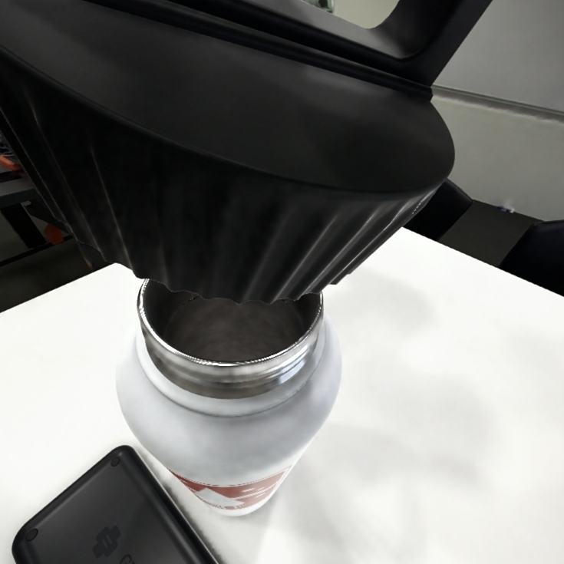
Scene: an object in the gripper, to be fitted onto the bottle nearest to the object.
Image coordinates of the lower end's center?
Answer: (236, 166)

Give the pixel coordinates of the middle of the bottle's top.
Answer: (236, 285)

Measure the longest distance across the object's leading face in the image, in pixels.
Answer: 352

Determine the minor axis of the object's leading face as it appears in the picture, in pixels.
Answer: 208

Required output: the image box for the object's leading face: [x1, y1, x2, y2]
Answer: [28, 77, 370, 305]

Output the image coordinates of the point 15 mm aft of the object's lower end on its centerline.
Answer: (251, 87)

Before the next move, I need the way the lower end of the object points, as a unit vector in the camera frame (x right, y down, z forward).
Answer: [-0.33, 0.49, 0.81]

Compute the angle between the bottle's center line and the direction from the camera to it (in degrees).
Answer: 46

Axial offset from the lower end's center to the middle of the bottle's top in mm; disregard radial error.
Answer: 36 mm

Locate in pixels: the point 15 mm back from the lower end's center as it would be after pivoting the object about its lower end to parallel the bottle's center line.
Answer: (235, 76)

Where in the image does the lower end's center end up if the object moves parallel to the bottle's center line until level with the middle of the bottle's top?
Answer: (237, 285)

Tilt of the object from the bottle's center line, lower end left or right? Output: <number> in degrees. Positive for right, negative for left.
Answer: -10

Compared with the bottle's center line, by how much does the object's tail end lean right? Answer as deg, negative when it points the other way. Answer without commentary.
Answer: 10

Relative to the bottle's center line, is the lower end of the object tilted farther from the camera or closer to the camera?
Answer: Farther

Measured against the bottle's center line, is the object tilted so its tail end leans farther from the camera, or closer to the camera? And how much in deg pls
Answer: 14 degrees closer
